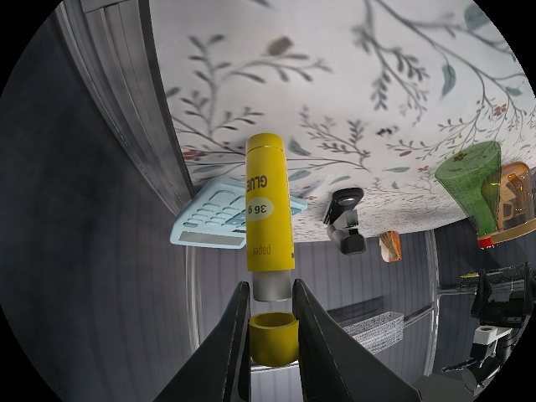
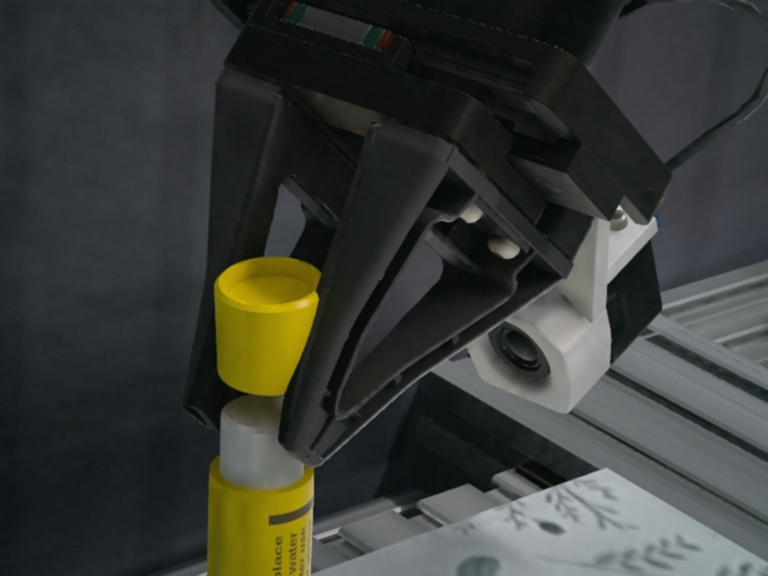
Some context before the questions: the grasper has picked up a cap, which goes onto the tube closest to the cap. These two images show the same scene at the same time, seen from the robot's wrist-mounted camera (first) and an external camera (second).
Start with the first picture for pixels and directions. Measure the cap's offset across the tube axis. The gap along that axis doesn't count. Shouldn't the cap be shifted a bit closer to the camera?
No
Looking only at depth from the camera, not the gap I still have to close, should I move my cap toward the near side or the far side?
Toward the far side.
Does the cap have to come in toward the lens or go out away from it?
out
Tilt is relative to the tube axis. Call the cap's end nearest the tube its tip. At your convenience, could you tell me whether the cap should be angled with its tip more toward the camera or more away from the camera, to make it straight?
Away
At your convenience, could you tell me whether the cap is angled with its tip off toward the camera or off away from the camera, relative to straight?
Toward
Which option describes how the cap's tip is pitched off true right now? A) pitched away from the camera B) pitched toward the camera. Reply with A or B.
B
